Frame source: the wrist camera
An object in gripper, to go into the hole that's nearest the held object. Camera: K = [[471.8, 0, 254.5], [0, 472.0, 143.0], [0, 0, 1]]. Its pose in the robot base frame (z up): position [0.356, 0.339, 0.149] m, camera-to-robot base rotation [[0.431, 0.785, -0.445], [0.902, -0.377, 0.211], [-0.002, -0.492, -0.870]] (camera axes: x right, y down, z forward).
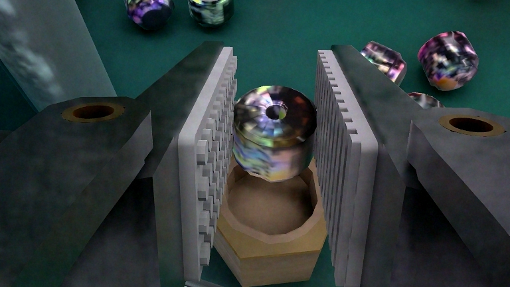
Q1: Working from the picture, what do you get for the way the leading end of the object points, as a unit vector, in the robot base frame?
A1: [0.17, -0.11, -0.98]

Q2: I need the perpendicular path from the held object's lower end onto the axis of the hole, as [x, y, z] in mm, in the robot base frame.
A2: [0.8, 0.1, 0.0]

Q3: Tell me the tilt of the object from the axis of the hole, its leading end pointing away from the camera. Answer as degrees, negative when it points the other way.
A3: -11

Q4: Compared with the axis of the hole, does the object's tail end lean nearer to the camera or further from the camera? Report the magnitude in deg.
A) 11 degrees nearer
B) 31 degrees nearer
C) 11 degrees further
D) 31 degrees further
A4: C

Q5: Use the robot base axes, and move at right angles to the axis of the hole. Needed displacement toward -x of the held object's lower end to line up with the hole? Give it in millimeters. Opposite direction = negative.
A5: -0.8

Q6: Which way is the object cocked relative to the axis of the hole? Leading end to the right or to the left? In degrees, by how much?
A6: Left, 1 degree

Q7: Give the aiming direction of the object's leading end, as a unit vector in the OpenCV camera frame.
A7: [-0.02, 0.65, 0.76]

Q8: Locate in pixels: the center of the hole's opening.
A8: (271, 190)

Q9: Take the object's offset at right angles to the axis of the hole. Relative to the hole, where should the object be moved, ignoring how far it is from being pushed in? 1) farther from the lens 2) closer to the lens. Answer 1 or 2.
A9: 2

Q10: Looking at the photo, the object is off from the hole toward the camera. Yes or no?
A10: No

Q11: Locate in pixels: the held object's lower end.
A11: (272, 160)

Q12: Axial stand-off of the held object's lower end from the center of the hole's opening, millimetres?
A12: 16.3 mm

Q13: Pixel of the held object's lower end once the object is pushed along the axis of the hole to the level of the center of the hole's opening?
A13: (270, 188)

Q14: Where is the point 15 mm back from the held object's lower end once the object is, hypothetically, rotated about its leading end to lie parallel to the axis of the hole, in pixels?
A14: (274, 128)

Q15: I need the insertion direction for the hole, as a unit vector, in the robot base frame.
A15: [0.00, 0.00, -1.00]
